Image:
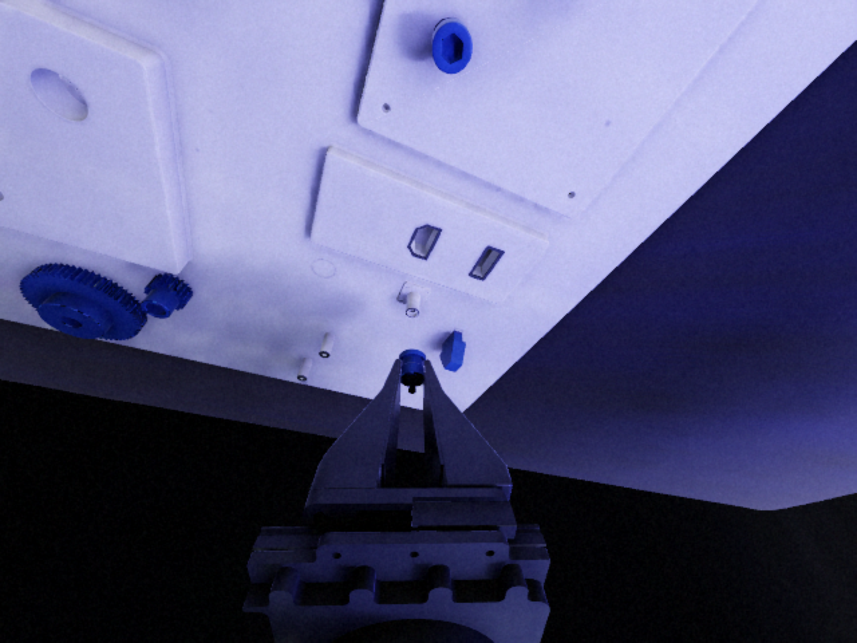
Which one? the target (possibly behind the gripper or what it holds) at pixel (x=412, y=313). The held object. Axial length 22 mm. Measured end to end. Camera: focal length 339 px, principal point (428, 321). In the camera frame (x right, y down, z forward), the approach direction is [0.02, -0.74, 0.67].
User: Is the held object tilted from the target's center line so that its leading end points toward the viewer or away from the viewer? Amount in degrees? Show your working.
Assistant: Leading end at (412, 357)
20 mm back along its center line: (411, 388)
If it were straight, that would be at (410, 389)
The difference has a component of 0.7 px toward the viewer
At about 1.06 px/mm, that's 0.7 / 1.06 = 0.7 mm
Its rear end leans asin(0.7 / 20) = 2° that way, so its leading end points away from the viewer
Answer: 2° away
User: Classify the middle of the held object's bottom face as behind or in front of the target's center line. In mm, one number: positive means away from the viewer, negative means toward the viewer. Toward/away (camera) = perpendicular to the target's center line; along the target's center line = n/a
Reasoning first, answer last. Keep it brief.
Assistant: Leading end at (412, 357), target at (412, 313)
Gap along the axis ≈ 33.9 mm
Pushed straight on, it lands at (415, 311)
Its miss has a component of 1.8 px toward the viewer
Scale that way ≈ 1.14 px/mm
Offset = 1.8 / 1.14 = 1.6 mm
Answer: -1.6
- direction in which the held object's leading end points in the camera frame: [-0.01, -0.72, 0.70]
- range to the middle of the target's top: 20.6 cm
